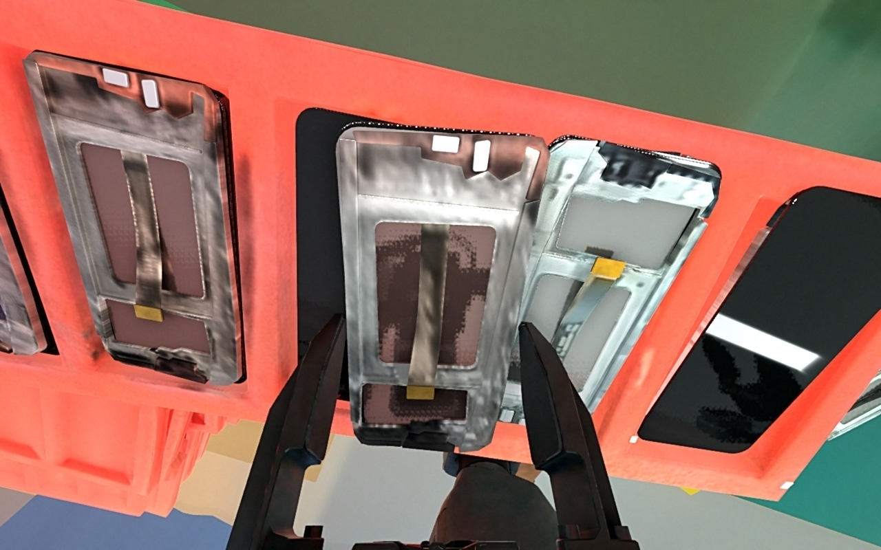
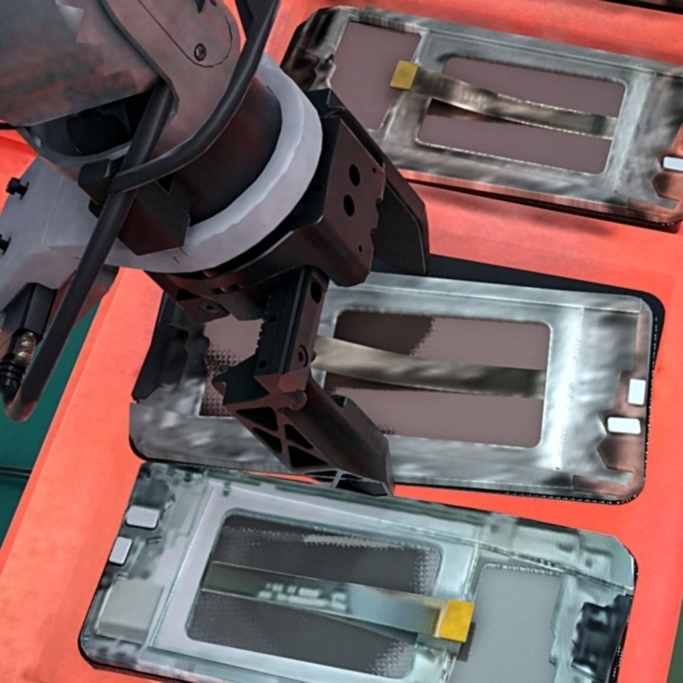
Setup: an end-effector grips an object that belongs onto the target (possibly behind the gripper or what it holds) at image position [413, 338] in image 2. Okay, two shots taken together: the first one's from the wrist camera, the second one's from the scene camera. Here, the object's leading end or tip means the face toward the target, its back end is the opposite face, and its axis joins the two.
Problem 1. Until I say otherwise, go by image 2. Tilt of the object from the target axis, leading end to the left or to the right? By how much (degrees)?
2° right

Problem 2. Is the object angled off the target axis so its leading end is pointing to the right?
yes

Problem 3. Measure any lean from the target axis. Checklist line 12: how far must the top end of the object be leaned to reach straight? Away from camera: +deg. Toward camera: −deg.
4°

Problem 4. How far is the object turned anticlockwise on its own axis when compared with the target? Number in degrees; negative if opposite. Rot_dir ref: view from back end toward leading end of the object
+6

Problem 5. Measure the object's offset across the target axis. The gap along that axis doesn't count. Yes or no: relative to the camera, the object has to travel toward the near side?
No

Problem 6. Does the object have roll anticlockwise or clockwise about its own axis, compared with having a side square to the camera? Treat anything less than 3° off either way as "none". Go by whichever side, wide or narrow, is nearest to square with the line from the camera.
clockwise
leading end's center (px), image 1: [431, 323]
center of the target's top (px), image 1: [368, 290]
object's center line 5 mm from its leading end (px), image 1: [432, 330]
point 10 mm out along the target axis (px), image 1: [363, 300]
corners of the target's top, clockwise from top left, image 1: [293, 101], [475, 138], [417, 413], [297, 393]
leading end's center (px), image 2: [394, 380]
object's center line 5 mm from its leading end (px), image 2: [393, 371]
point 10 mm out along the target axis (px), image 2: [412, 319]
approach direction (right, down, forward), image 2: [0.06, 0.59, 0.80]
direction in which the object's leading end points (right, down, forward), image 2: [0.09, 0.53, 0.84]
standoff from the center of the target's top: 0.0235 m
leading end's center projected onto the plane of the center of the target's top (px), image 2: [396, 422]
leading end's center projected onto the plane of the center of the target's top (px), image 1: [435, 297]

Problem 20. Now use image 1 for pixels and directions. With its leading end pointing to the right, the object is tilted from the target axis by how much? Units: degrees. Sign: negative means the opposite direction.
-5

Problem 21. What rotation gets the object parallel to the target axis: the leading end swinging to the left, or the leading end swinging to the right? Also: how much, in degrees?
5° right
